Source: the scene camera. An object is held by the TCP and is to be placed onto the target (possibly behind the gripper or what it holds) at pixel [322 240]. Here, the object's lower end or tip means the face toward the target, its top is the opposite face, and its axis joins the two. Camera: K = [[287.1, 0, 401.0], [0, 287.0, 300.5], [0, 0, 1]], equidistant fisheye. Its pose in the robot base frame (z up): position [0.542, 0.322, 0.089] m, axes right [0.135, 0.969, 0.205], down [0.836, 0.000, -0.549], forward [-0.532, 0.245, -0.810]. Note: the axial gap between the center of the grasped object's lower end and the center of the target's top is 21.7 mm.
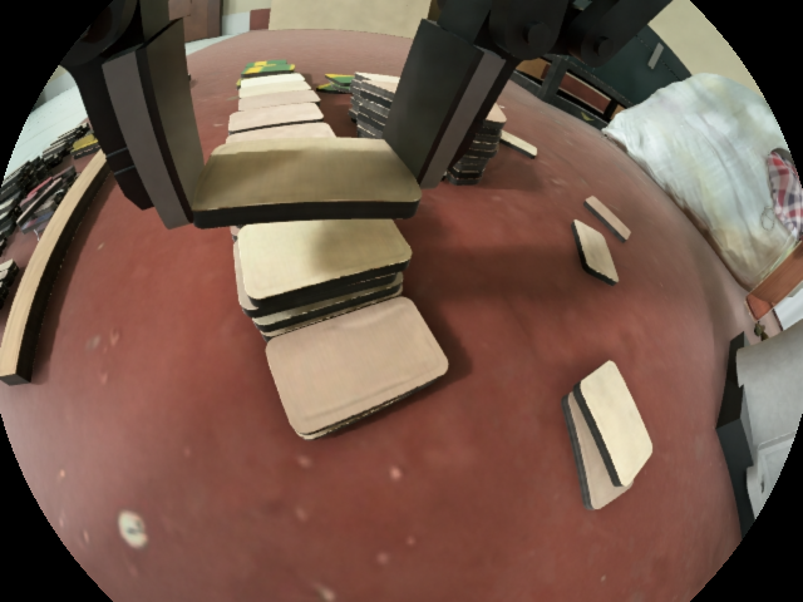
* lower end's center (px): [304, 181]
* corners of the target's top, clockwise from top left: [236, 226], [378, 198], [418, 258], [246, 303]
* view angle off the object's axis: 57°
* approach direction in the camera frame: [-0.21, 0.55, 0.81]
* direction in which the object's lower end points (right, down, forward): [-0.22, 0.56, 0.80]
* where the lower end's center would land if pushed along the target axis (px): [306, 247]
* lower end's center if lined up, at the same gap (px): [323, 175]
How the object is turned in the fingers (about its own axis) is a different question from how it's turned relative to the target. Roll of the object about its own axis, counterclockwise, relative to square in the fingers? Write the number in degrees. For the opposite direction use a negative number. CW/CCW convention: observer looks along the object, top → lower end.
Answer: -10
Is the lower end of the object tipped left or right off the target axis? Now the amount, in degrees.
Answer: 1° left
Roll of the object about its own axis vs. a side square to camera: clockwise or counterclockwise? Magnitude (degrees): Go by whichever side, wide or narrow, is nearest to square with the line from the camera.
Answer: 1° clockwise
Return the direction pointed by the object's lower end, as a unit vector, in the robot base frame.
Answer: [0.01, -0.01, -1.00]
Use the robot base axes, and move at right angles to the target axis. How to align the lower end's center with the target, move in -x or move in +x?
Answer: -x
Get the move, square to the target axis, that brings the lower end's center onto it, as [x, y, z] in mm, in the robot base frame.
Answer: [-2.8, 4.2, 0.0]
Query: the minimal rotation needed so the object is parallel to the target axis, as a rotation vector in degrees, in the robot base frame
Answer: [1, 1, 0]
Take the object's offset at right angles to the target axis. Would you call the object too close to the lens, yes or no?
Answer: Yes
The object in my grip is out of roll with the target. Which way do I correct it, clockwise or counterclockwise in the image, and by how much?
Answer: Counterclockwise, by 13°.
